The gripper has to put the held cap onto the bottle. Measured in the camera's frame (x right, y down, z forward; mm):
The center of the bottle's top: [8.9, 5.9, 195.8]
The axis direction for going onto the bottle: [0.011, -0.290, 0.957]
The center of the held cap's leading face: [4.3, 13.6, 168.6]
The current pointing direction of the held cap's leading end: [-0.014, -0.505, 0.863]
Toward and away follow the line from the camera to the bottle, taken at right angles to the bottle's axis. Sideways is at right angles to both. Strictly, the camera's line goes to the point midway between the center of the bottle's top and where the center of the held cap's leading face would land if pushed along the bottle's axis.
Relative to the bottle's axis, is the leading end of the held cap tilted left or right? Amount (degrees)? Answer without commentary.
0 degrees
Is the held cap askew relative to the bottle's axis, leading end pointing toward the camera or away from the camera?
toward
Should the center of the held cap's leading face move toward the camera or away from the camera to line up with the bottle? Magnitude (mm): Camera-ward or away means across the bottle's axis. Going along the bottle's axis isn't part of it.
0.9 mm away
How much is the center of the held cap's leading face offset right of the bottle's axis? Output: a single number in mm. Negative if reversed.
-4.2
